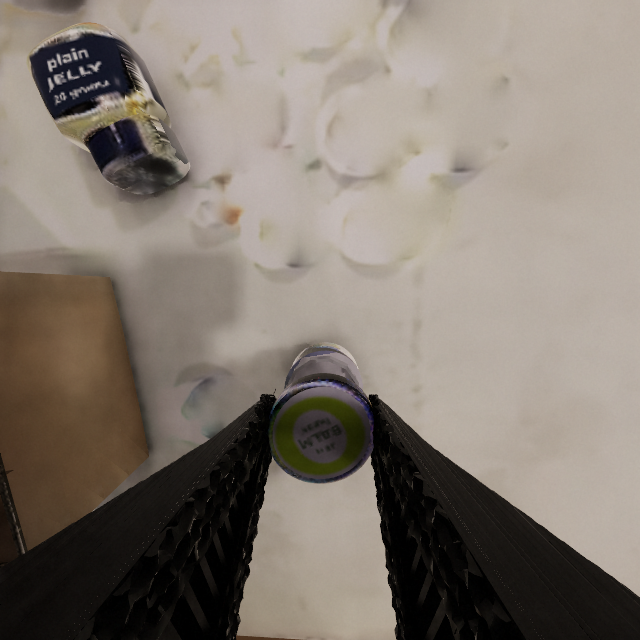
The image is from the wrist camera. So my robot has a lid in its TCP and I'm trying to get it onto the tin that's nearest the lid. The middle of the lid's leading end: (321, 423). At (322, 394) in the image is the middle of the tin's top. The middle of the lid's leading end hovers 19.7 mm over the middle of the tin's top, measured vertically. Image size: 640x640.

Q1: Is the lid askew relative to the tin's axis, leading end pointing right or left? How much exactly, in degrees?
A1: 0.0°

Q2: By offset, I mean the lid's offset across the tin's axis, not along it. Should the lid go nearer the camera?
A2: Yes

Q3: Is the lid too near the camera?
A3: No

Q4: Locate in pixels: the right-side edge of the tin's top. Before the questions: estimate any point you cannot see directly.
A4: (360, 396)

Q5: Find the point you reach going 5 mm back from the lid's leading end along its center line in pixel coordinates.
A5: (320, 431)

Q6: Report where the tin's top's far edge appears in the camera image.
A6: (321, 428)

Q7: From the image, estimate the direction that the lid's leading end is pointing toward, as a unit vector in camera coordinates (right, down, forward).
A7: [0.03, -0.12, 0.99]

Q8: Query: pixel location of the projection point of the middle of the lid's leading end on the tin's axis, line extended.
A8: (321, 417)

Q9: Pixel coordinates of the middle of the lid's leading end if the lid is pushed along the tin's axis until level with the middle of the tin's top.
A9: (322, 399)
